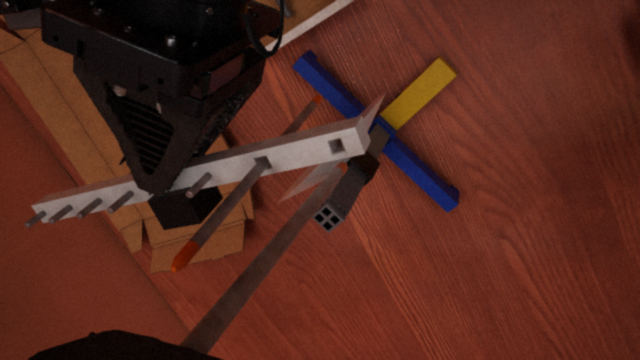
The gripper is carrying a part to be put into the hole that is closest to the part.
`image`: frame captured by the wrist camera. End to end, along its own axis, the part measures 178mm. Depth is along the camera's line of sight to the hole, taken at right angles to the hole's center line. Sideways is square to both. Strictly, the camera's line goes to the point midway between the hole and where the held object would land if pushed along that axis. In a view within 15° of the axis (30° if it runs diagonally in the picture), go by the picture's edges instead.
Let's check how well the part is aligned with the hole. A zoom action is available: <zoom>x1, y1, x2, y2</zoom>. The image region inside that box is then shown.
<zoom>280, 110, 380, 210</zoom>
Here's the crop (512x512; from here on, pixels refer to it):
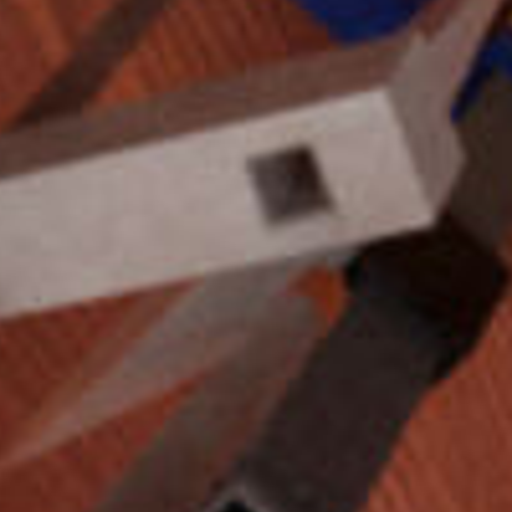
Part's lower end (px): (328, 281)
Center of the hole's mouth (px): (287, 186)
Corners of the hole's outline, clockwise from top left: (243, 163), (307, 147), (330, 210), (267, 224)
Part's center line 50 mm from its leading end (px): (185, 456)
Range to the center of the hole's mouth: 22.2 cm
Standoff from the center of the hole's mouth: 2.5 mm
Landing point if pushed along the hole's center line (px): (334, 269)
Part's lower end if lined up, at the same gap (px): (279, 197)
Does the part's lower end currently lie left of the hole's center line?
No
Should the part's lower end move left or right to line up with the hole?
Left
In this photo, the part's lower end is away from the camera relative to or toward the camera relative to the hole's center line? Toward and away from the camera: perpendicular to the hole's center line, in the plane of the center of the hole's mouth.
Away
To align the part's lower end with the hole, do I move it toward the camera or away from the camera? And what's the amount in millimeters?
Toward, 4.8 mm
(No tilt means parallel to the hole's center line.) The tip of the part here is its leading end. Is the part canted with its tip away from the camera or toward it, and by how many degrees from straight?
Tip away from the camera, 12°
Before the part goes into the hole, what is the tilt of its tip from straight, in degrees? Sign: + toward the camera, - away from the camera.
-12°
